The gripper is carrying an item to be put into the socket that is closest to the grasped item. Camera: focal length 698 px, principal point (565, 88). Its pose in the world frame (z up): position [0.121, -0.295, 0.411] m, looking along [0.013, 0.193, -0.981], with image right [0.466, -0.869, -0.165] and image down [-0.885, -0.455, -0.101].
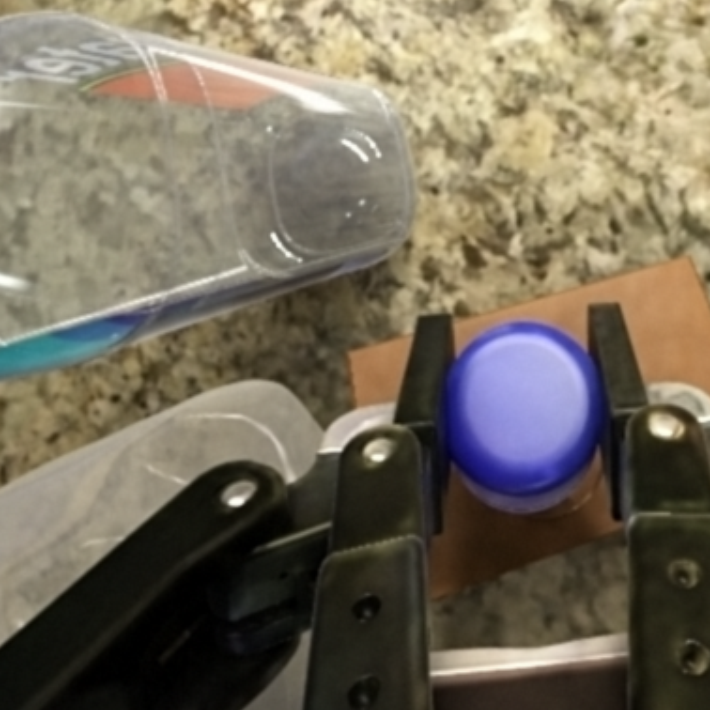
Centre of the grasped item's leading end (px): (524, 425)
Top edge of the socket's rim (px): (545, 369)
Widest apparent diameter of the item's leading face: 165 px
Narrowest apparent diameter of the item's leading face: 150 px
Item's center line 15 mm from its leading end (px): (523, 408)
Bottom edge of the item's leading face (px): (521, 512)
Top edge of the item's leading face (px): (526, 348)
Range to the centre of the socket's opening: 19.3 cm
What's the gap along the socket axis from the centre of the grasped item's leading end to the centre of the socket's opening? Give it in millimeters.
Can't tell exactly when looking along the axis: probably 24 to 44 mm. A look from the side would help.
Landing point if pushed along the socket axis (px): (517, 443)
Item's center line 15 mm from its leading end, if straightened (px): (528, 414)
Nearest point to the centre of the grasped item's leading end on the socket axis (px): (555, 421)
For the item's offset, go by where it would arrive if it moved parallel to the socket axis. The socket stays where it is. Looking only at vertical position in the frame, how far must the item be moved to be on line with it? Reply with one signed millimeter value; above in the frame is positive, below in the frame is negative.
+0.7 mm
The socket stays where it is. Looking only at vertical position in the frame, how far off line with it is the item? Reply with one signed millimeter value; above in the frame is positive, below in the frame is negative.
-0.7 mm
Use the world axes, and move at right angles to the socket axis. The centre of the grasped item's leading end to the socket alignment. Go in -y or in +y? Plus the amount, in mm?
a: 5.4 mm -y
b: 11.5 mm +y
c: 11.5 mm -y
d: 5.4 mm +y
a
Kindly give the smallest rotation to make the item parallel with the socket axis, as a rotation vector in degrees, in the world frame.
[4, -2, -3]
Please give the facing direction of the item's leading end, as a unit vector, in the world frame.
[-0.54, -0.09, -0.84]
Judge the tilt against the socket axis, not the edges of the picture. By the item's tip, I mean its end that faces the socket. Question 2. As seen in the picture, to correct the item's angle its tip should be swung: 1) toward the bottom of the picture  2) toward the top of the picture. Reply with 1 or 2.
2
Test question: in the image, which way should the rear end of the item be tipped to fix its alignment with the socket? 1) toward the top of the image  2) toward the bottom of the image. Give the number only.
2
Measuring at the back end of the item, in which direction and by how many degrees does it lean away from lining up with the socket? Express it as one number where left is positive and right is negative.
+4°
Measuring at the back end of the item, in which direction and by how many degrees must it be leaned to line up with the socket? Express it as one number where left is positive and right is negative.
-4°
